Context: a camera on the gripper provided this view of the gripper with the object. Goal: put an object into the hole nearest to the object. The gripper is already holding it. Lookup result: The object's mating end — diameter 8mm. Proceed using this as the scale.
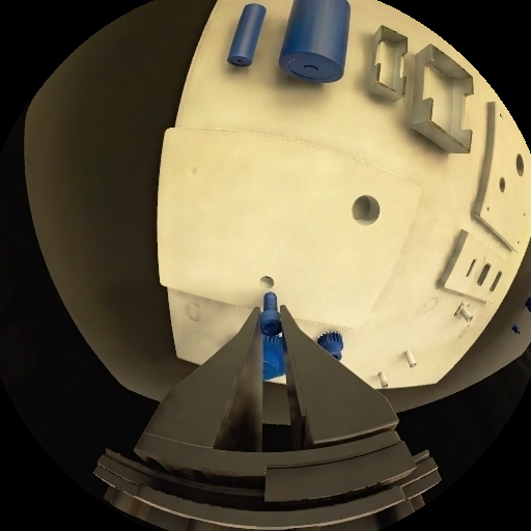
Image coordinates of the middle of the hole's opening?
(266, 282)
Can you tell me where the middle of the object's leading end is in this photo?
(270, 297)
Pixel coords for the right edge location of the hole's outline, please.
(273, 284)
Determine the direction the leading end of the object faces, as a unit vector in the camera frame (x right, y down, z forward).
[0.01, -0.43, 0.90]
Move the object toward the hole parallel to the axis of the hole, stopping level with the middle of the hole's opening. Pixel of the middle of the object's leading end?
(270, 294)
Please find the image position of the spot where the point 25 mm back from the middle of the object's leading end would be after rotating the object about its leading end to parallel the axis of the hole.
(266, 324)
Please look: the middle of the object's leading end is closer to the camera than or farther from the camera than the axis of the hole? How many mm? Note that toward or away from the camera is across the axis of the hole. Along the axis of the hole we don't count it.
farther, 8.3 mm
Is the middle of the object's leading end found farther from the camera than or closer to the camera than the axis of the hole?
farther
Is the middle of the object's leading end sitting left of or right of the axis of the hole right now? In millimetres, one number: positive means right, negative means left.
3.8
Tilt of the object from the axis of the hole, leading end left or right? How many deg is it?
left, 6°
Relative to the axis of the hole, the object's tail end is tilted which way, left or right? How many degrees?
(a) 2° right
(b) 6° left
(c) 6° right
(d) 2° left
c
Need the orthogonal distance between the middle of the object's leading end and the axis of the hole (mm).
9.1 mm
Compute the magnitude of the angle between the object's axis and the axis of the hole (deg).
6°
